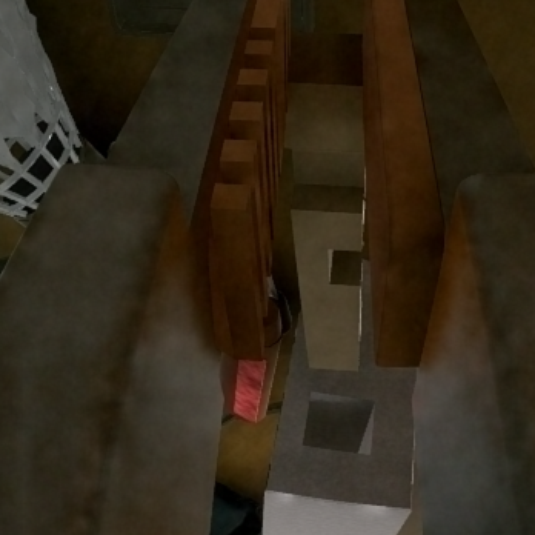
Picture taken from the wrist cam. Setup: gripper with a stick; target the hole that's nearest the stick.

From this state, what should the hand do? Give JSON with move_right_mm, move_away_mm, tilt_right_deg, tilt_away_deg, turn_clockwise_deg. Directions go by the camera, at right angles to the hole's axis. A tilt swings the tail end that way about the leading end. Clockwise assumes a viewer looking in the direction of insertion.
{"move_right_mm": 4.1, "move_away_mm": -5.4, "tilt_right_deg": 5, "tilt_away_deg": 9, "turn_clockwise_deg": 2}
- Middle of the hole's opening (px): [339, 422]
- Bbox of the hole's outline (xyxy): [302, 391, 375, 454]
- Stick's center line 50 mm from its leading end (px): [329, 188]
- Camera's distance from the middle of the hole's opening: 14.4 cm
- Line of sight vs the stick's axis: 25°
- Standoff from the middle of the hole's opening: 20.1 mm
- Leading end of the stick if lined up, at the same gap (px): [351, 376]
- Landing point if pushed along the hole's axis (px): [325, 398]
